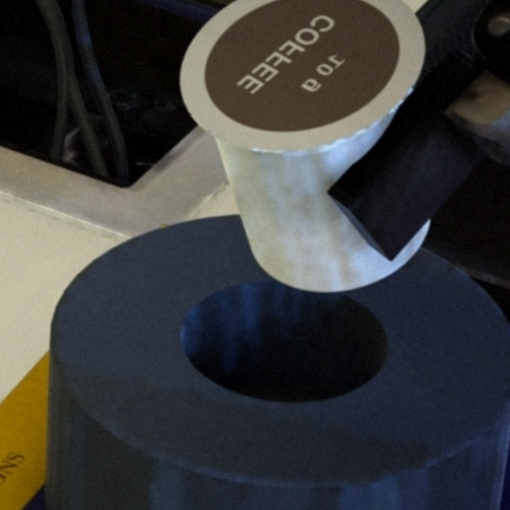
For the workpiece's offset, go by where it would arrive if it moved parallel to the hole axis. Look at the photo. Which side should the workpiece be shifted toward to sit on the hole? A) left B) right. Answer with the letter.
A

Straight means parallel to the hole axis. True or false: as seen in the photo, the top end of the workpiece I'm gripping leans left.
True

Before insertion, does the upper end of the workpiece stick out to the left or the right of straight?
left

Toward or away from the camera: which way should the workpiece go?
Away from the camera

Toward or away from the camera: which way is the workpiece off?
Toward the camera

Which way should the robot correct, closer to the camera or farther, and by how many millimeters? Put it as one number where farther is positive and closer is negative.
+12.4 mm

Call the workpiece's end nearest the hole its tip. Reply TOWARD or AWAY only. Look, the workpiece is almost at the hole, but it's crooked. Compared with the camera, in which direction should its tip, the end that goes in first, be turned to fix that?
TOWARD

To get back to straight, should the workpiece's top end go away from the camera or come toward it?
Away
